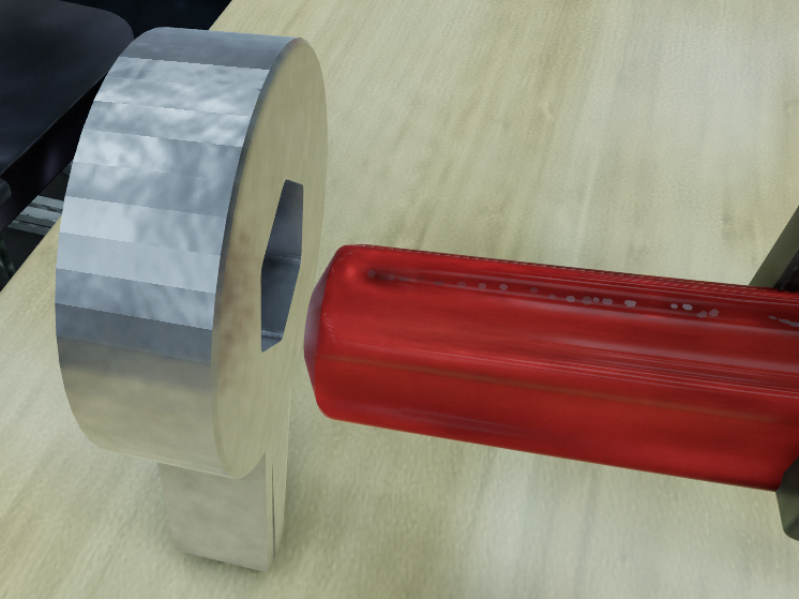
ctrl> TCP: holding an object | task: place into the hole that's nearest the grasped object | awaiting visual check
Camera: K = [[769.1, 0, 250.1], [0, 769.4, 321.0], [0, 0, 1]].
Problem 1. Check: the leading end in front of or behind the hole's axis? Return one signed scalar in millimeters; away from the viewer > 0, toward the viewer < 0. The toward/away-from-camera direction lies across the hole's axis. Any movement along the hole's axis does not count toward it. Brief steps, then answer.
Leading end at (308, 323), hole at (283, 265)
Gap along the axis ≈ 6.6 mm
Pushed straight in, it lands at (266, 316)
Its miss has a component of 8.3 px toward the viewer
Scale that way ≈ 1.3 px/mm
Offset = 8.3 / 1.3 = 6.4 mm
=> -6.4
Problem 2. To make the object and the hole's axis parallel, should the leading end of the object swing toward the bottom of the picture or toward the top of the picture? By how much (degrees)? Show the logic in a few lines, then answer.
Leading end at (308, 323)
50 mm back along its center line: (665, 371)
If it were straight, that would be at (663, 382)
The difference has a component of 10.8 px toward the top of the picture
At about 7.27 px/mm, that's 10.8 / 7.27 = 1.5 mm
Its rear end leans asin(1.5 / 50) = 2° that way, so its leading end points toward the bottom of the picture
=> up, 2°
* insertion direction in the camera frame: [-0.96, -0.16, 0.23]
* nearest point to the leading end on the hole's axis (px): (323, 271)
